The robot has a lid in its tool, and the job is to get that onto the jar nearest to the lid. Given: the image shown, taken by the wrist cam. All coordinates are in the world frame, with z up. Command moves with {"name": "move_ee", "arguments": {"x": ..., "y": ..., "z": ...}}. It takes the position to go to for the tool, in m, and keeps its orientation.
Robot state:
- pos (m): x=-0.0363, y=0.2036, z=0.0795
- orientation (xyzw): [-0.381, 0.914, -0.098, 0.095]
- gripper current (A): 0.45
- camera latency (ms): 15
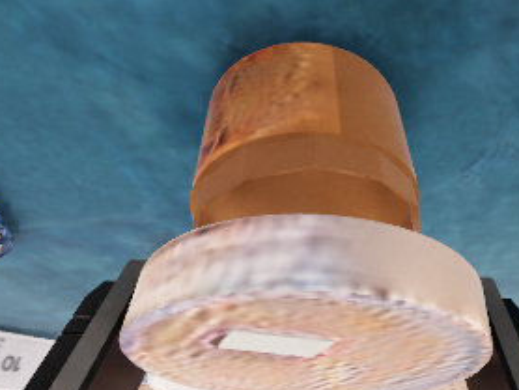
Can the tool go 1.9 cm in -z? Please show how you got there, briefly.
Now at x=-0.0363, y=0.2036, z=0.0795
Move by x=0.0000, y=0.0000, z=-0.0190
x: -0.0363 + 0.0000 = -0.0363
y: 0.2036 + 0.0000 = 0.2036
z: 0.0795 - 0.0190 = 0.0605
=> {"name": "move_ee", "arguments": {"x": -0.0363, "y": 0.2036, "z": 0.0605}}
